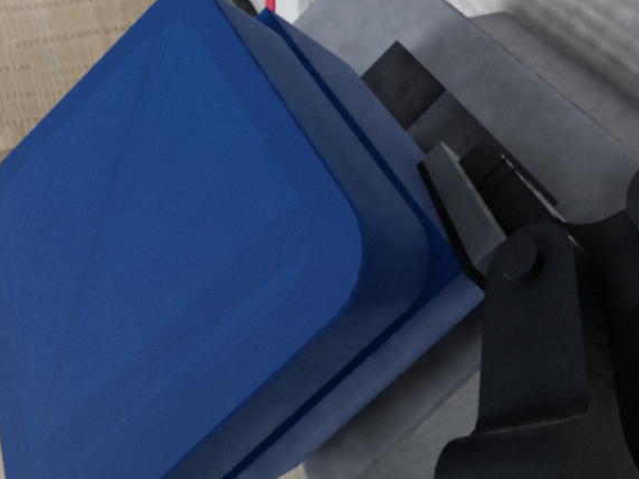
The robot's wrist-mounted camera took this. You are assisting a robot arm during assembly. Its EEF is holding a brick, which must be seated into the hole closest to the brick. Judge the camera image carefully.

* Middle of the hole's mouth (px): x=373, y=195
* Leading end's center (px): x=325, y=241
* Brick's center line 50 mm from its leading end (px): x=167, y=228
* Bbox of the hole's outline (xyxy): [248, 39, 559, 409]
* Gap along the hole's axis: 8 mm
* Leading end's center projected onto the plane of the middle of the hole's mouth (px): x=344, y=247
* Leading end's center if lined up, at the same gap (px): x=356, y=187
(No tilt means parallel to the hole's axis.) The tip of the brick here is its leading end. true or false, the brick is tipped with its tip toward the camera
false
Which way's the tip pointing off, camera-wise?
Away from the camera.
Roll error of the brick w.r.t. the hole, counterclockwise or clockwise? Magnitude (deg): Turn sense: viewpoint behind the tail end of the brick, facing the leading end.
Clockwise, 1°
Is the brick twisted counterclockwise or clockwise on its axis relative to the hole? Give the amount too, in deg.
Clockwise, 1°
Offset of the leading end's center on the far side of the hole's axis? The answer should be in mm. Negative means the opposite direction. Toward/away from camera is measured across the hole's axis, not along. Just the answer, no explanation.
3
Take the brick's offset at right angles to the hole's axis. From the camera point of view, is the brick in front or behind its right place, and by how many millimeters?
Behind, 3 mm
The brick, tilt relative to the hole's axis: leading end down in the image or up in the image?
Up
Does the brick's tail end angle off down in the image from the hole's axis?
Yes
